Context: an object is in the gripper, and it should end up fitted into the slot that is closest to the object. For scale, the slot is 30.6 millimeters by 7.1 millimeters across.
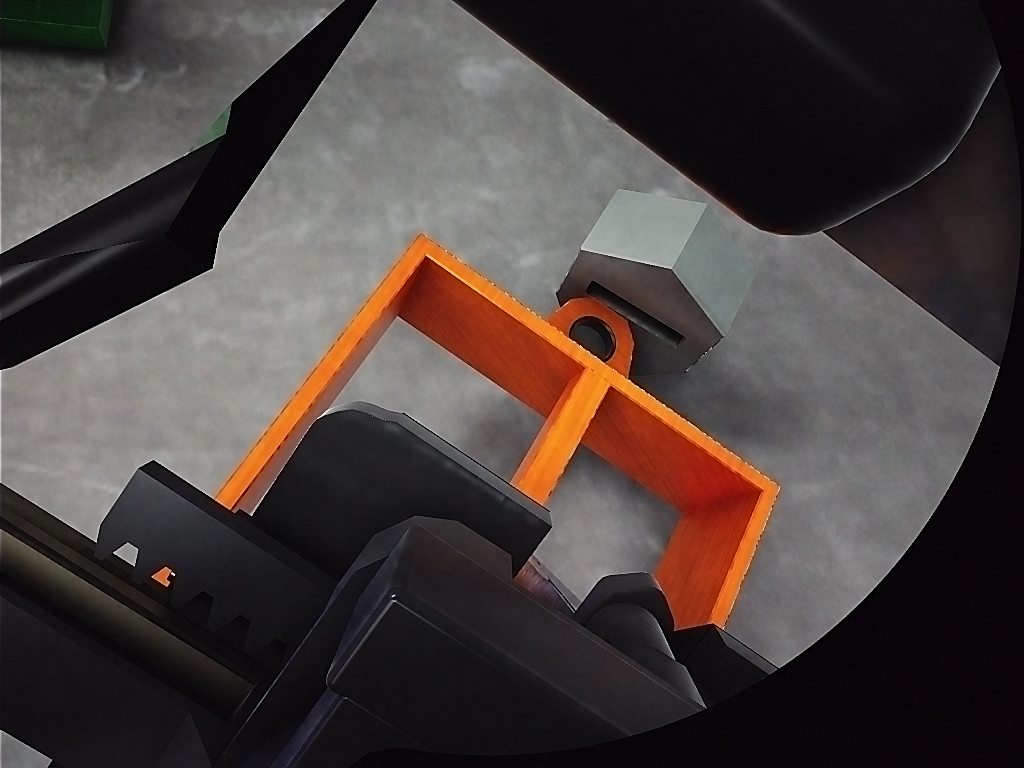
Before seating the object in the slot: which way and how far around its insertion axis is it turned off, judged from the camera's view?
clockwise 7°
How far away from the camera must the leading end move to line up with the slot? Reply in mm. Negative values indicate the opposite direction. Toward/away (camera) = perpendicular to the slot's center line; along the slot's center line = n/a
-4.3
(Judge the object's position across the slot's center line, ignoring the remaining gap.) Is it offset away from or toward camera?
Away
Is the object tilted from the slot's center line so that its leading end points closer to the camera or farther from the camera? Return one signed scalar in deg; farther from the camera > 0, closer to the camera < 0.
0
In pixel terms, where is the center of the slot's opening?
(635, 314)
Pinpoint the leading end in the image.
(606, 312)
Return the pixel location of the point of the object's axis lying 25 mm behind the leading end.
(567, 379)
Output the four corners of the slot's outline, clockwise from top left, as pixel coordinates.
(592, 279), (686, 337), (676, 348), (584, 292)
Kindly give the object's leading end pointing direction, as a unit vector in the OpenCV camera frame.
[0.48, -0.77, 0.42]
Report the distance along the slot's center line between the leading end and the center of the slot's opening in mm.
1.1 mm
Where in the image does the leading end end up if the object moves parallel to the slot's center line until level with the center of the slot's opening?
(608, 309)
